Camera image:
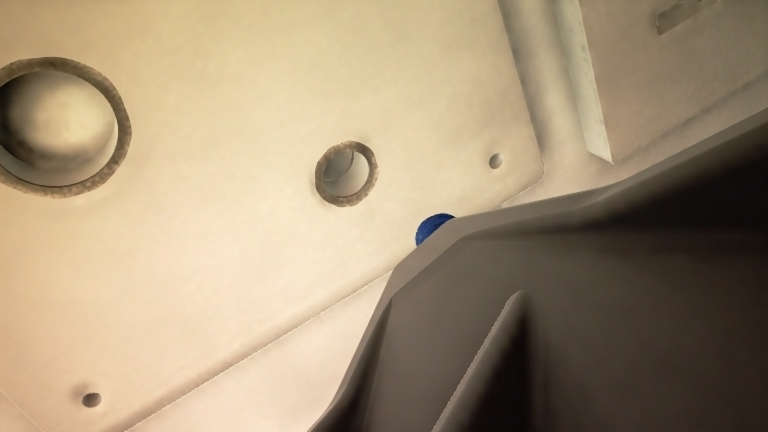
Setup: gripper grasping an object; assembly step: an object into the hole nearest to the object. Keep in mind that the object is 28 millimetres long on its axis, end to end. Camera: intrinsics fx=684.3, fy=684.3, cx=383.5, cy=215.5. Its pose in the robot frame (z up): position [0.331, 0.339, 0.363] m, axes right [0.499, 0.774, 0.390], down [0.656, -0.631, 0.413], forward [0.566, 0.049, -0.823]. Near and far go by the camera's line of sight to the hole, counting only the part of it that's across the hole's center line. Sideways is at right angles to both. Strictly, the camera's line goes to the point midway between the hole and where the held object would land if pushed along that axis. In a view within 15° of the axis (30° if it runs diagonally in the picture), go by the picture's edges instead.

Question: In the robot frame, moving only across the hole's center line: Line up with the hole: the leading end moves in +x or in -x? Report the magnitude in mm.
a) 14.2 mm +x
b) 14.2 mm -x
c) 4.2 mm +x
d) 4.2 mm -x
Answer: d

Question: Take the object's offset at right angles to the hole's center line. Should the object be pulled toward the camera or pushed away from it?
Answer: pulled

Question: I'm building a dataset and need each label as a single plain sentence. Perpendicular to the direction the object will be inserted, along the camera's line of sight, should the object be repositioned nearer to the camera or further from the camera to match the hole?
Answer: It should be repositioned nearer to the camera.

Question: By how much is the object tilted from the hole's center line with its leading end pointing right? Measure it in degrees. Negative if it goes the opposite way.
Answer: 6

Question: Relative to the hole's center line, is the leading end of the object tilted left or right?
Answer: Right

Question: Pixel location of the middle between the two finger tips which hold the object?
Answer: [466, 273]

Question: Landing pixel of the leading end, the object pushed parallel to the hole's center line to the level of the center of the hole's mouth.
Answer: [376, 175]

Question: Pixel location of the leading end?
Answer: [439, 236]

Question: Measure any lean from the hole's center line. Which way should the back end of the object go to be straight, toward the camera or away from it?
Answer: Away from the camera, by 17°.

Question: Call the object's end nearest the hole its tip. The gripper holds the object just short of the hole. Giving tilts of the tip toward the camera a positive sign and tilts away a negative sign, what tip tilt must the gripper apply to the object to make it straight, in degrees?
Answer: +17°

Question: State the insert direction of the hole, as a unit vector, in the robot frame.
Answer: [0.00, 0.00, -1.00]

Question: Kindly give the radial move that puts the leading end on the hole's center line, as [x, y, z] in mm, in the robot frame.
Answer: [-4.2, -4.4, 0.0]

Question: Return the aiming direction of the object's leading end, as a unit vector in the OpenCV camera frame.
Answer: [-0.12, -0.29, 0.95]

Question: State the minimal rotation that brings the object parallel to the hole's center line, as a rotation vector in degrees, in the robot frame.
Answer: [-8, 17, 0]

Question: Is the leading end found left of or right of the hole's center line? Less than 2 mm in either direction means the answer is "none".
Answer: Right

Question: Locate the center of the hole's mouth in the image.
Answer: [346, 174]
